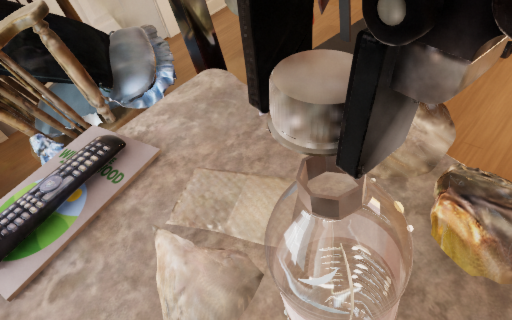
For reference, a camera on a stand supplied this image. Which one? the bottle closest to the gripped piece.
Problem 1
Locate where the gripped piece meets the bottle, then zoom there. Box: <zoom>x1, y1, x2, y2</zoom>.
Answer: <zoom>190, 30, 400, 240</zoom>
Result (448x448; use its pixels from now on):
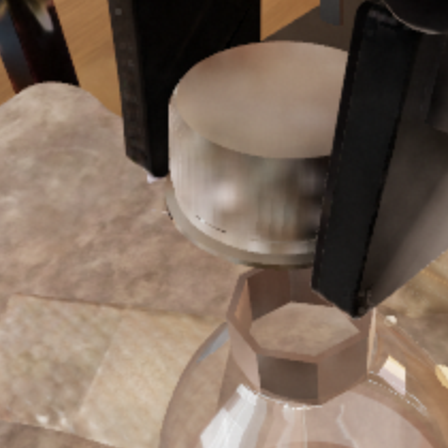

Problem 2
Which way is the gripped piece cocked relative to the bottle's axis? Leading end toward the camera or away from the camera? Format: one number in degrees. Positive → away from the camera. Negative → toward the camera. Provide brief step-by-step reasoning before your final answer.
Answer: Leading end at (275, 193)
10 mm back along its center line: (280, 132)
If it were straight, that would be at (270, 134)
The difference has a component of 1.2 px away from the camera
At about 4.65 px/mm, that's 1.2 / 4.65 = 0.3 mm
Its top leans asin(0.3 / 10) = 2° that way, so its leading end points toward the camera
Answer: -2

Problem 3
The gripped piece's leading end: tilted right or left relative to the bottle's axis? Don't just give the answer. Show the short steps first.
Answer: Leading end at (275, 193)
10 mm back along its center line: (280, 132)
If it were straight, that would be at (270, 134)
The difference has a component of 10.8 px right
At about 7.96 px/mm, that's 10.8 / 7.96 = 1.4 mm
Its top leans asin(1.4 / 10) = 8° that way, so its leading end points left
Answer: left

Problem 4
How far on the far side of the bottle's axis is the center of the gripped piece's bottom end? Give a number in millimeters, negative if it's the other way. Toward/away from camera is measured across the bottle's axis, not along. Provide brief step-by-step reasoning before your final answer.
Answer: Leading end at (275, 193), bottle at (300, 303)
Gap along the axis ≈ 25.1 mm
Pushed straight on, it lands at (285, 310)
Its miss has a component of 6.4 px toward the camera
Scale that way ≈ 4.66 px/mm
Offset = 6.4 / 4.66 = 1.4 mm
Answer: -1.4

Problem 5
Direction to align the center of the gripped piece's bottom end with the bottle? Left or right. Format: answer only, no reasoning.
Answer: right

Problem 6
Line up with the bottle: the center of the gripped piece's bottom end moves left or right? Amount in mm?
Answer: 2.5 mm right

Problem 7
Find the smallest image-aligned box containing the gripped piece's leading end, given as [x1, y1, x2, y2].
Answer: [164, 130, 390, 271]

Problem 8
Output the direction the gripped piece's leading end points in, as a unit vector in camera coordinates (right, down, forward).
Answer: [0.06, 0.70, 0.71]

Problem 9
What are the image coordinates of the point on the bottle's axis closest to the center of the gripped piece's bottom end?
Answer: (292, 185)

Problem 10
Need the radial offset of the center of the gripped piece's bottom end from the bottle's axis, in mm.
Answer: 2.8
